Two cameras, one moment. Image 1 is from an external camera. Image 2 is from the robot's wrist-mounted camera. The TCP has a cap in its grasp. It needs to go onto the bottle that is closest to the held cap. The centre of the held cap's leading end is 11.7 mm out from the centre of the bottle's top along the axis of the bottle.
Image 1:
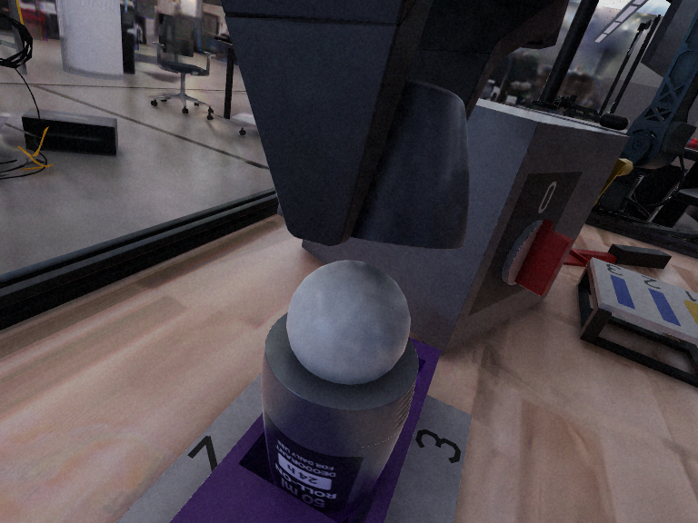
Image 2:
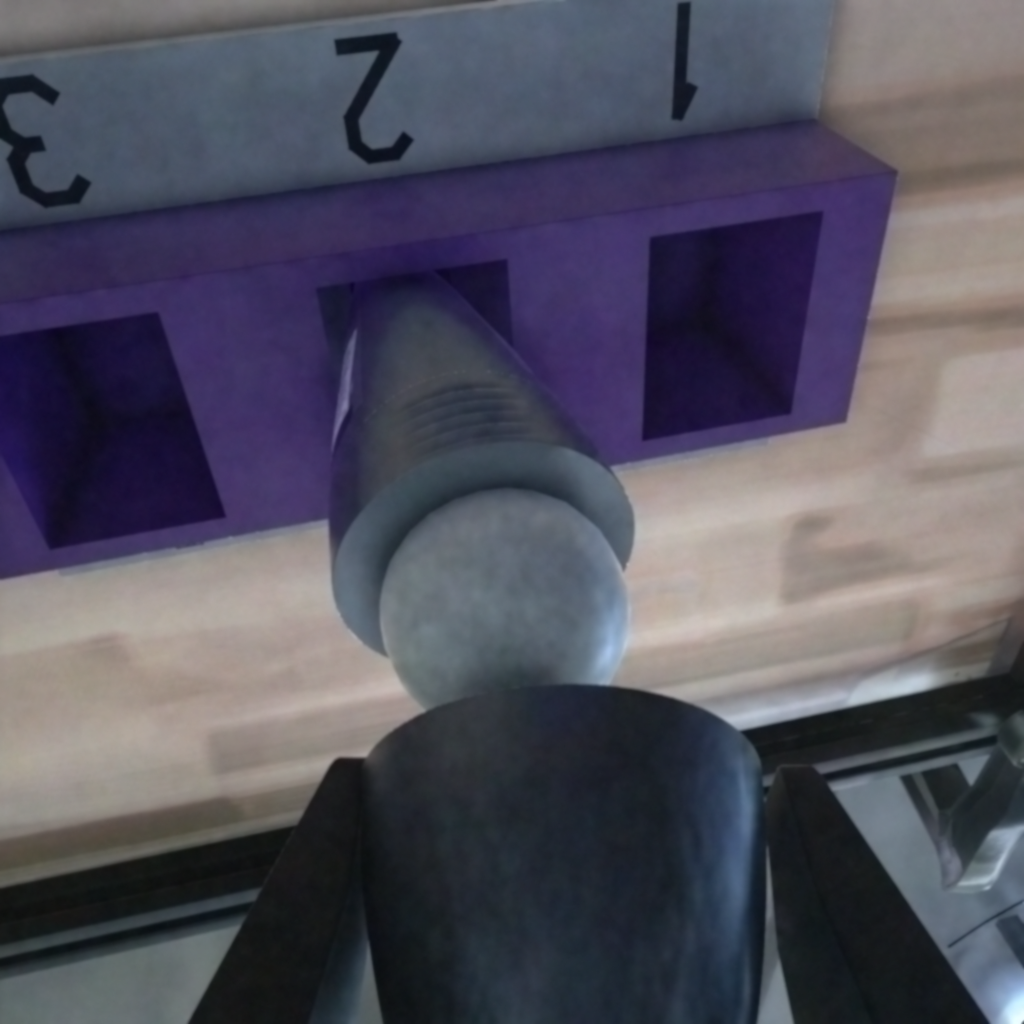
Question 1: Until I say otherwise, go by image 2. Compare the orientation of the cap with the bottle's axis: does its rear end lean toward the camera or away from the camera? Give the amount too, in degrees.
Away, 6 degrees
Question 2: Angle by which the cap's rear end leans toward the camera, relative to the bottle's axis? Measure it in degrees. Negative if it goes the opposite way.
-6
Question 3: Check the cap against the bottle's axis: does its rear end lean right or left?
Left
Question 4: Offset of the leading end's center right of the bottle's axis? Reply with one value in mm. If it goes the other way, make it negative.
-0.3
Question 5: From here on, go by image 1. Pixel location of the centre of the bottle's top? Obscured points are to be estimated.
(361, 269)
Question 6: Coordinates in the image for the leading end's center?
(370, 227)
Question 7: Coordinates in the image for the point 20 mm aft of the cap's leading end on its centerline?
(385, 142)
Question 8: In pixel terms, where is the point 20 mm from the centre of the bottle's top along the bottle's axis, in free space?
(380, 195)
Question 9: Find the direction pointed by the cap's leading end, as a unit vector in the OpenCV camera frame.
[-0.17, 0.96, 0.21]
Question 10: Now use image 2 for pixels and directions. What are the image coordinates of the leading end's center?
(559, 790)
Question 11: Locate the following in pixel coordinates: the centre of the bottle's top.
(535, 707)
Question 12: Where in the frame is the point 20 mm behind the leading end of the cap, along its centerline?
(566, 980)
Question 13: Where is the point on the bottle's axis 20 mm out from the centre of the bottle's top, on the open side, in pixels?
(581, 852)
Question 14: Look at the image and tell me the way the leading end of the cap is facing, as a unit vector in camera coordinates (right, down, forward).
[0.00, -0.73, 0.68]
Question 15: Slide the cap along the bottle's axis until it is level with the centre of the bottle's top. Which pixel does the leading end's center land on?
(534, 710)
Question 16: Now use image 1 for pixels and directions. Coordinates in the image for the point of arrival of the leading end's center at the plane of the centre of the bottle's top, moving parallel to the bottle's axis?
(359, 268)
